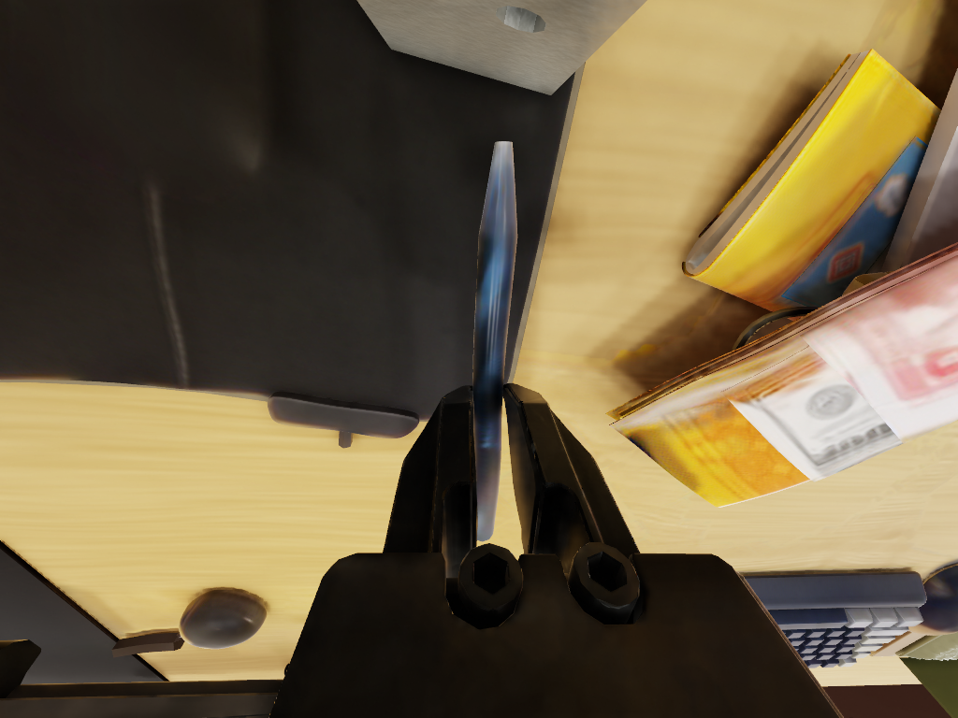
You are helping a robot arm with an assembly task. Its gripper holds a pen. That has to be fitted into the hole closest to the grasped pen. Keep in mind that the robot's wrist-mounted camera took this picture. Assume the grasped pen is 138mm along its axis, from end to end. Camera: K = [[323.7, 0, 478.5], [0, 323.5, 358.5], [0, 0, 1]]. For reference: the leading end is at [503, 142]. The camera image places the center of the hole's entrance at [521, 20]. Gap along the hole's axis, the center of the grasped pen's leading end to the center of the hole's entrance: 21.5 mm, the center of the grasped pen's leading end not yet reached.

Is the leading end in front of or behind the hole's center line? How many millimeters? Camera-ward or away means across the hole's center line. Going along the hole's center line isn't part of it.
5.8 mm in front
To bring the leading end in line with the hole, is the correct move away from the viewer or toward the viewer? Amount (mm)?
5.8 mm away
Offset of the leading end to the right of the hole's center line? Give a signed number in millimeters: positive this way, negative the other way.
1.7
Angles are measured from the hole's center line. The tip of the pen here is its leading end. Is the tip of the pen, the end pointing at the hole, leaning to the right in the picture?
No
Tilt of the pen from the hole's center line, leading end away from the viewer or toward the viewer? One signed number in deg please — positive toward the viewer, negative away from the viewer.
-1
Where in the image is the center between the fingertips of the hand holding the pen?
[487, 390]
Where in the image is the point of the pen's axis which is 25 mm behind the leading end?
[498, 257]
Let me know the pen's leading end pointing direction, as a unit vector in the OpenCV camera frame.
[0.02, -0.88, -0.48]
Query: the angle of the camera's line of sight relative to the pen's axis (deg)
84
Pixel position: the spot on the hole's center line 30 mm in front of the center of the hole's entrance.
[487, 182]
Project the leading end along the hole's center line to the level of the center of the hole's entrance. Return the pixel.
[532, 9]
